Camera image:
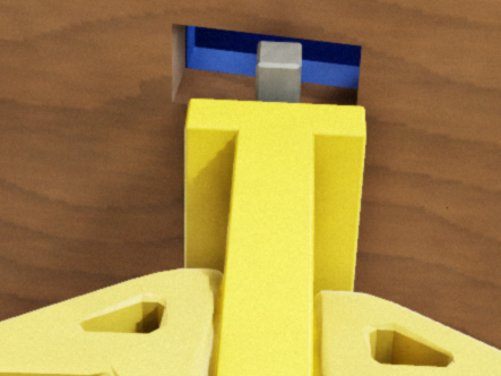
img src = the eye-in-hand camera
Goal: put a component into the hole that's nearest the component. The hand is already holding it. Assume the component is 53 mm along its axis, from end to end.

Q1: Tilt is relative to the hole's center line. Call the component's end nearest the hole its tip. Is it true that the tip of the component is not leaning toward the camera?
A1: Yes
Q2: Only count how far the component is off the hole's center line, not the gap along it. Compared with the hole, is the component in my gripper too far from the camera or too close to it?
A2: It's too far from the camera.
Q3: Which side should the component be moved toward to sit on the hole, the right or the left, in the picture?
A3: left
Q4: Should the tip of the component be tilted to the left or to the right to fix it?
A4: The tip should be tilted to the right.
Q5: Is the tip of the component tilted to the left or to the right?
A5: The tip is tilted to the left.
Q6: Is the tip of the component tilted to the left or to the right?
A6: The tip is tilted to the left.
